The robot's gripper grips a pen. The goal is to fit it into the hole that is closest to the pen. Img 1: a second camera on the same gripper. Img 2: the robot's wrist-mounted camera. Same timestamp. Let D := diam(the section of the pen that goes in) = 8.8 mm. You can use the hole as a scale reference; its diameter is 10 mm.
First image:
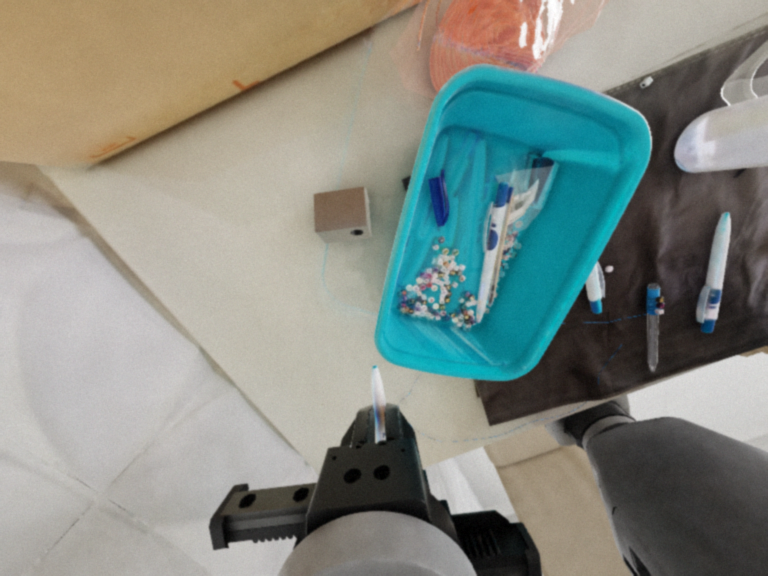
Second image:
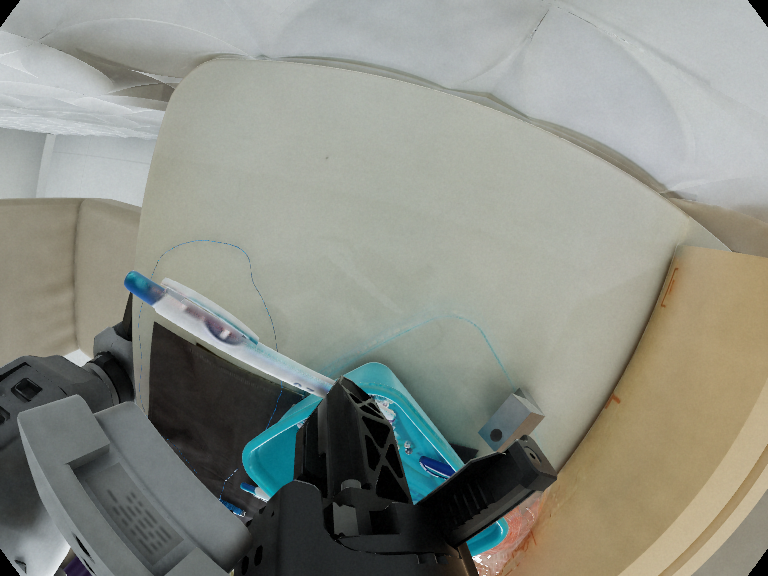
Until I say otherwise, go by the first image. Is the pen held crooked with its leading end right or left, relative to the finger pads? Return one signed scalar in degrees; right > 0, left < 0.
0
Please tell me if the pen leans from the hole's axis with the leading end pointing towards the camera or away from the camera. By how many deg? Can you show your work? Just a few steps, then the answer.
If it were straight, the pen would be seen about 96° from end-on
It's seen about 110° from end-on
Its tail end leans 110 - 96 = 14° away from the camera, so its leading end points towards the camera
Final answer: Towards, 14 deg
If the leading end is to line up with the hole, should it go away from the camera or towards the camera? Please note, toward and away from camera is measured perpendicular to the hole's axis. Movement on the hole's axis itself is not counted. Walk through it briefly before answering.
The first image: leading end at (374,365), hole at (357,232)
The second image: leading end at (394,416), hole at (496,435)
Let g be the gap along the axis, d the offset away from the first image's camera, and s the offset to the right in the first image
s ≈ 5.8 mm
In the first image it looks 92.6 mm out along the axis: 0.9 g + 0.43 d - 0.01 s = 92.6
In the second image it looks -0.4 mm across the axis (down is positive): -0.72 d + 0.7 s = -0.4
Solving: g = 100.0 mm, d = 6.2 mm
Final answer: Towards
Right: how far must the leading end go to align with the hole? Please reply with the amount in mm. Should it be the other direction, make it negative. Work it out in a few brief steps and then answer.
Leading end at (374,365), hole at (357,232)
Gap along the axis ≈ 99.7 mm
Pushed straight in, it lands at (364,235)
Its miss has a component of 7.4 px right
Scale that way ≈ 1.27 px/mm
Offset = 7.4 / 1.27 = 5.8 mm
Final answer: -5.8
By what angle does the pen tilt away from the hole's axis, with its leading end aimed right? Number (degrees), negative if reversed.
-2
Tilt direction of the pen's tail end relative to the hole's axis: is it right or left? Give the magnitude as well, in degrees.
Right, 2 deg
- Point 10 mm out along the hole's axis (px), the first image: (357,244)
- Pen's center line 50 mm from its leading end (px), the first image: (382,433)
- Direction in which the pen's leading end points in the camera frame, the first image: [-0.11, -0.99, -0.03]
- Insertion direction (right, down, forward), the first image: [-0.09, -0.98, 0.20]
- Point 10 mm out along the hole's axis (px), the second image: (489,434)
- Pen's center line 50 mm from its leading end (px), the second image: (307,379)
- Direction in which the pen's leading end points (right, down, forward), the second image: [0.78, 0.50, 0.37]
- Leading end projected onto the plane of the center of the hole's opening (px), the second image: (486,433)
